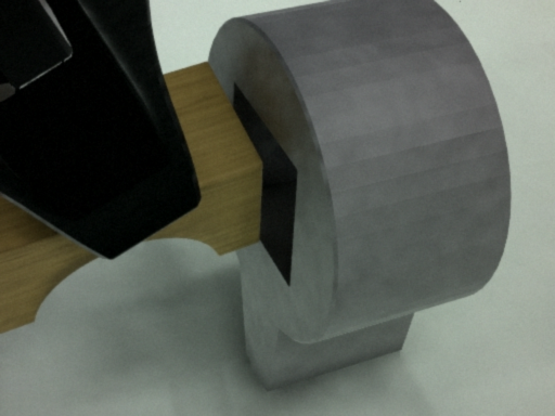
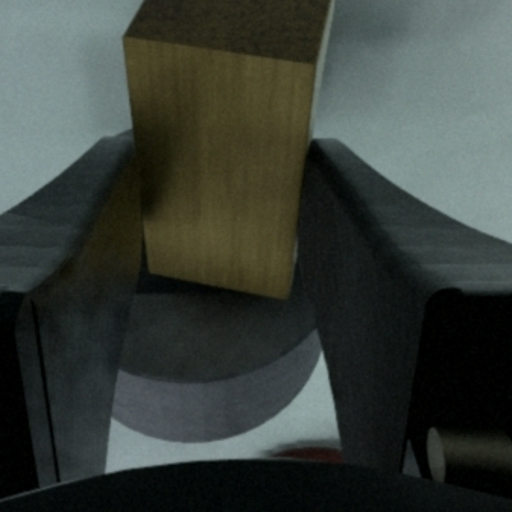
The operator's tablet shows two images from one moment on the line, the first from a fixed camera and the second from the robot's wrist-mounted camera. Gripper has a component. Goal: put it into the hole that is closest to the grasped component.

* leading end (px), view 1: [234, 152]
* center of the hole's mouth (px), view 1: [261, 183]
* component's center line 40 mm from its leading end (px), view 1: [47, 214]
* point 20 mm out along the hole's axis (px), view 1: [168, 206]
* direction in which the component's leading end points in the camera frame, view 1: [0.91, -0.32, 0.26]
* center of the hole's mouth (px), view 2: [192, 230]
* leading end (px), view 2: [232, 233]
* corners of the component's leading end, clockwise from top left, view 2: [184, 176], [308, 198], [288, 300], [147, 272]
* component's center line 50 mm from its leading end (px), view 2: [236, 42]
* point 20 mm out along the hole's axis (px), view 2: [190, 175]
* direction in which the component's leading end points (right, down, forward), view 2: [-0.01, 0.72, 0.70]
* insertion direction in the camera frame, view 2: [-0.02, 0.63, 0.77]
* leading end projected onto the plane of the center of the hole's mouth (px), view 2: [231, 240]
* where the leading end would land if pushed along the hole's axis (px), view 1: [246, 150]
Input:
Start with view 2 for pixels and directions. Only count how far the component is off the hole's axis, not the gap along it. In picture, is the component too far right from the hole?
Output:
Yes
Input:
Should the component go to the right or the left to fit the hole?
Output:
It should go to the left.
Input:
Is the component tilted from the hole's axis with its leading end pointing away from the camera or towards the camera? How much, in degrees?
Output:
towards, 6°
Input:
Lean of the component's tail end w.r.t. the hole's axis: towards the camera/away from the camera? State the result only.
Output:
away
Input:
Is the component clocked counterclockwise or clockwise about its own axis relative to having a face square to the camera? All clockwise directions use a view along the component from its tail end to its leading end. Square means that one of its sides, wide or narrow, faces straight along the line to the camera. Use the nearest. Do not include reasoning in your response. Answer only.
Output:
clockwise
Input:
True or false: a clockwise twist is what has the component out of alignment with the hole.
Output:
True
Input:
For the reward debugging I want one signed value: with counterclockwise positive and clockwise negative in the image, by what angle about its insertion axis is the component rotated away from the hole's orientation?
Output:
-14°
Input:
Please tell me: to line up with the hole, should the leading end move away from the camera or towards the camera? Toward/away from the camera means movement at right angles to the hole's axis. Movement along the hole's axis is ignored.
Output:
away
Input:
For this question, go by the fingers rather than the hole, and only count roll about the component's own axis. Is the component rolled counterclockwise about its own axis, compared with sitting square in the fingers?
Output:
no
